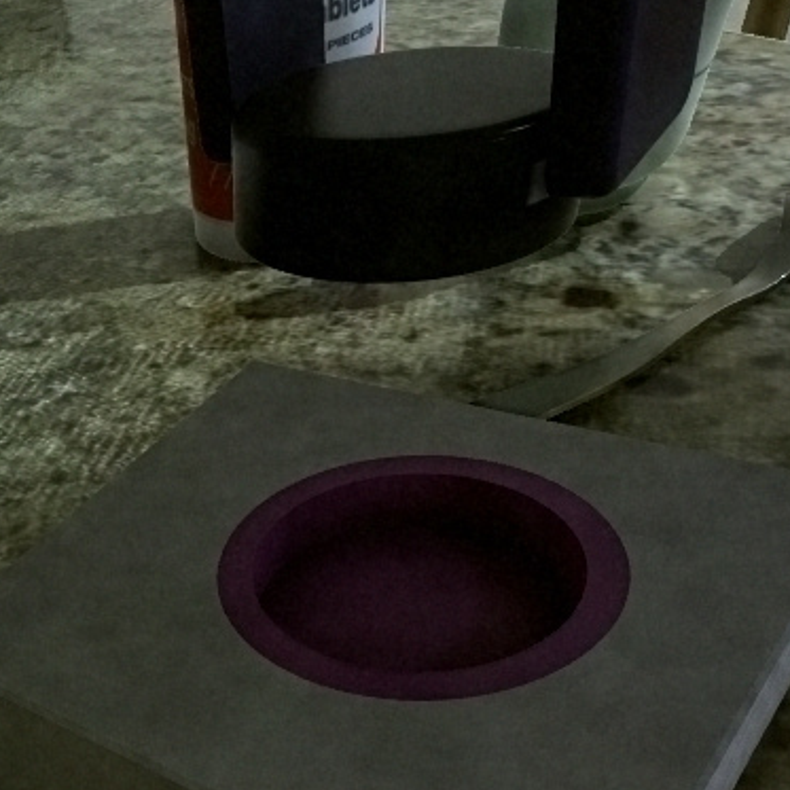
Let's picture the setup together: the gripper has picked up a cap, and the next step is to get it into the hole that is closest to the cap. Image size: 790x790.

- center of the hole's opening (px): (412, 563)
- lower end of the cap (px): (398, 220)
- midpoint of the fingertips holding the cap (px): (422, 147)
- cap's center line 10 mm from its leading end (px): (405, 130)
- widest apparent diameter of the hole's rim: 334 px
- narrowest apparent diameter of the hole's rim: 198 px
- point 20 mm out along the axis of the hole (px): (421, 428)
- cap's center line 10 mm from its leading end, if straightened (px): (402, 132)
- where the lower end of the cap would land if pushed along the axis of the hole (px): (388, 464)

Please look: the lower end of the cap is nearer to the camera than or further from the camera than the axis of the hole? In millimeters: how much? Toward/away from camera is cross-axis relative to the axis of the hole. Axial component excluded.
further, 23 mm

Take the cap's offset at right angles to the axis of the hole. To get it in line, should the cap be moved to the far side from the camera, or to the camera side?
To the camera side, 23 mm.

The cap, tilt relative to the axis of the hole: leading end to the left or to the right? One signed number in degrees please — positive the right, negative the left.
-2

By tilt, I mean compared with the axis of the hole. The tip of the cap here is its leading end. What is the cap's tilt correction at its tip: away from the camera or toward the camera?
The tip needs 3° away from the camera.

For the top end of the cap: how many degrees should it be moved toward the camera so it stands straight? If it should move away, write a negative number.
+3°
